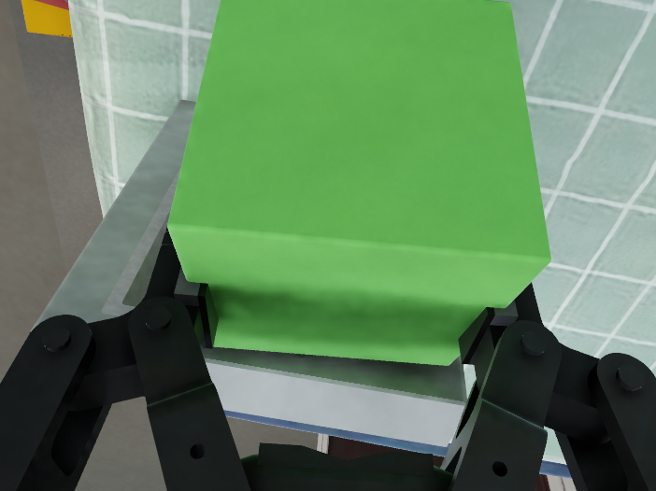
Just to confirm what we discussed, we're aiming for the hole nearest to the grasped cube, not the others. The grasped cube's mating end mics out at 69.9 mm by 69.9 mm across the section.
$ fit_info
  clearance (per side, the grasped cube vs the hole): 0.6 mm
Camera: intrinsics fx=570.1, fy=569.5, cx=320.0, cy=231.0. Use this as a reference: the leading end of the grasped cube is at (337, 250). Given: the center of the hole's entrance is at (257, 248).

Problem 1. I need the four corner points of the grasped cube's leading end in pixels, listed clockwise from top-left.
(242, 150), (442, 170), (449, 368), (209, 347)
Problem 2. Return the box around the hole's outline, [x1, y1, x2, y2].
[121, 176, 360, 342]
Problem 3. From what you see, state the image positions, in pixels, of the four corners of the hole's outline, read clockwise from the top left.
(186, 176), (360, 205), (349, 342), (121, 304)
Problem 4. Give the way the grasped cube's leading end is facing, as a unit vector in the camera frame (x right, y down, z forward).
[-0.06, 0.47, 0.88]
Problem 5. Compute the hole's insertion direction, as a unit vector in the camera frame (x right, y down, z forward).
[-0.13, 0.76, 0.64]
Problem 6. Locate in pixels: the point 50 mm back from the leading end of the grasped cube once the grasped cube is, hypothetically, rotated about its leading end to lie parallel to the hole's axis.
(366, 109)
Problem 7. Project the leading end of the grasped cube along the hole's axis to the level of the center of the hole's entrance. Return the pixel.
(329, 287)
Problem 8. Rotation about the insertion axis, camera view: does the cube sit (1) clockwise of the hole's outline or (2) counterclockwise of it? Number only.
2
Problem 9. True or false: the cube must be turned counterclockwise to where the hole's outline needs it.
False
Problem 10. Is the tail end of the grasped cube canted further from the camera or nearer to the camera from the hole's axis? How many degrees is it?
Nearer, 22°
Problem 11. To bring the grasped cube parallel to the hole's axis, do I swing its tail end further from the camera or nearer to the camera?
Further
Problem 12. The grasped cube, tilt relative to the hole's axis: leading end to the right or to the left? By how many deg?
Right, 2°
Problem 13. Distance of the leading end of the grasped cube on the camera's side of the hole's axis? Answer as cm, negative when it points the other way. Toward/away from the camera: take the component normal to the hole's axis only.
1.46
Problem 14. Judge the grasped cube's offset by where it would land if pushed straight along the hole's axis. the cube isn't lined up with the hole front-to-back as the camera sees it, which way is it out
forward, toward the camera
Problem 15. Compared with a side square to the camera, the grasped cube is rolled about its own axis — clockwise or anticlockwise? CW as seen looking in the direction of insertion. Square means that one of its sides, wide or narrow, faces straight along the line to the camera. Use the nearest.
Anticlockwise
